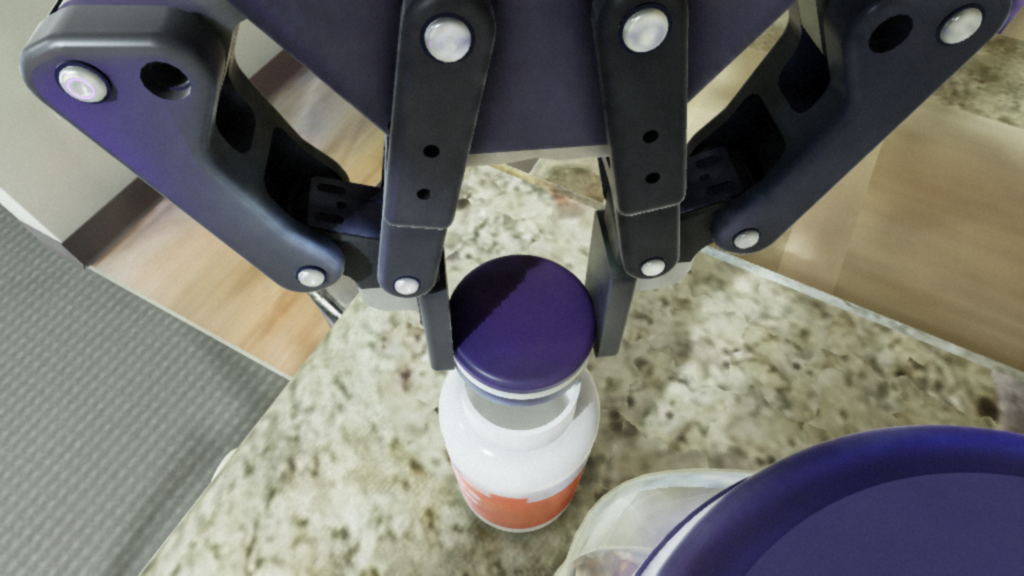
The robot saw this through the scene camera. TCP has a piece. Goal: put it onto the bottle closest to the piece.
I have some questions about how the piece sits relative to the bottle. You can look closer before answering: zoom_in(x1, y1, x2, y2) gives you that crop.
zoom_in(380, 150, 720, 490)
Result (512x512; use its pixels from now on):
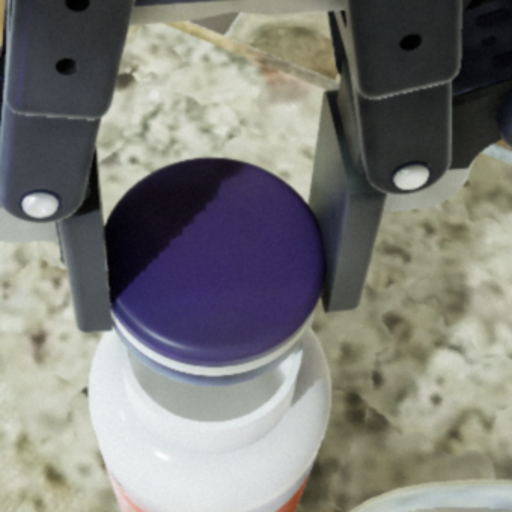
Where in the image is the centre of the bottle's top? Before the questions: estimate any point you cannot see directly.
[210, 340]
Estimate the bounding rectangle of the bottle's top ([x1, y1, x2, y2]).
[118, 259, 302, 431]
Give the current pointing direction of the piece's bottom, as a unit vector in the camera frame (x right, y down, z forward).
[-0.02, 0.51, 0.86]
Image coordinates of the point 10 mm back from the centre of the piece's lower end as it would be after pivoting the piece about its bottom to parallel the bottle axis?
[211, 260]
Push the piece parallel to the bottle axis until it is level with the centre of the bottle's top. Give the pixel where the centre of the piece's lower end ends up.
[210, 293]
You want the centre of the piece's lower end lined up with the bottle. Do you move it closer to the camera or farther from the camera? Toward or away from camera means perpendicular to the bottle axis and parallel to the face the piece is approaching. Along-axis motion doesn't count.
Closer
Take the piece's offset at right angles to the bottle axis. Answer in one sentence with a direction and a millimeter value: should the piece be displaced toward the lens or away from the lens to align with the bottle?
It should be displaced 9.7 mm toward the lens.
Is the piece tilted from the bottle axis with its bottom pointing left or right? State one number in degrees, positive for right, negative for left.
-1.4
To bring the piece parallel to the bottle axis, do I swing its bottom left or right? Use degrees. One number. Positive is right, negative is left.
1.4
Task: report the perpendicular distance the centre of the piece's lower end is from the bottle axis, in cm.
0.97
